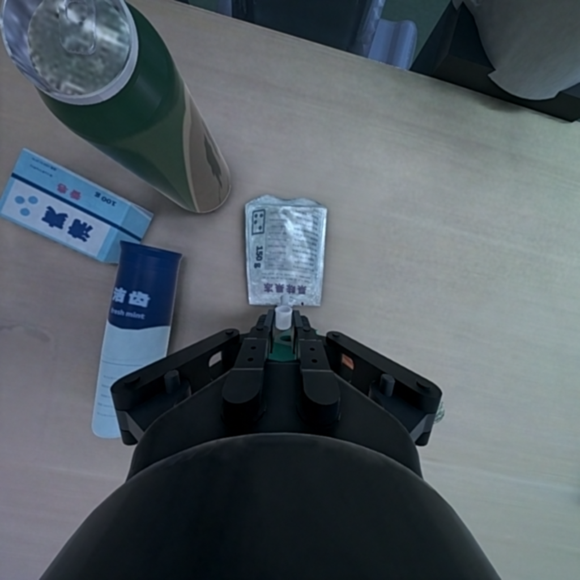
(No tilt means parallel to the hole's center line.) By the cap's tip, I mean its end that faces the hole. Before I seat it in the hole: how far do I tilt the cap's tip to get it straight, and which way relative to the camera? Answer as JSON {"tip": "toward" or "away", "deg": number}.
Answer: {"tip": "toward", "deg": 15}
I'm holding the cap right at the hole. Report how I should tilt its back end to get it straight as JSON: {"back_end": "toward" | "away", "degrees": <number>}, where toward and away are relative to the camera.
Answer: {"back_end": "away", "degrees": 15}
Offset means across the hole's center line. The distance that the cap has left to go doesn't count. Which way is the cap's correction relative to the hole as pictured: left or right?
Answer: Right
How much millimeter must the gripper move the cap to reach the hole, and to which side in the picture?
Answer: 5.5 mm to the right
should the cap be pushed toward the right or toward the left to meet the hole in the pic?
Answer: toward the right
